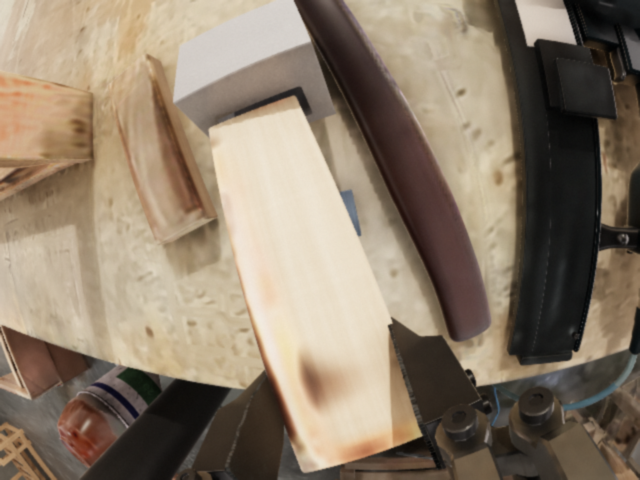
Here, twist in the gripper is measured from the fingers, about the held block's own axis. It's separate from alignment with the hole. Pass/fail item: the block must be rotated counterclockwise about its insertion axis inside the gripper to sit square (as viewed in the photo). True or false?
True
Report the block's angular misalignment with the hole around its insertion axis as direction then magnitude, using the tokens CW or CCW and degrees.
CW 8
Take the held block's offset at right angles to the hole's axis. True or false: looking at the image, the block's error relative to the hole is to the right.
False
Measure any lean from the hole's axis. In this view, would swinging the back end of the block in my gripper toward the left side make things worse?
No
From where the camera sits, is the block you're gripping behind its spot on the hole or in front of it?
In front
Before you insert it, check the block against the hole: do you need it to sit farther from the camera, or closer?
Farther
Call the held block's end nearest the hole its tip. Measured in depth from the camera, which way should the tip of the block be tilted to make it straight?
Toward the camera
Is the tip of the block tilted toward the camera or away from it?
away
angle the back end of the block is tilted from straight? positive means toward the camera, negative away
+4°
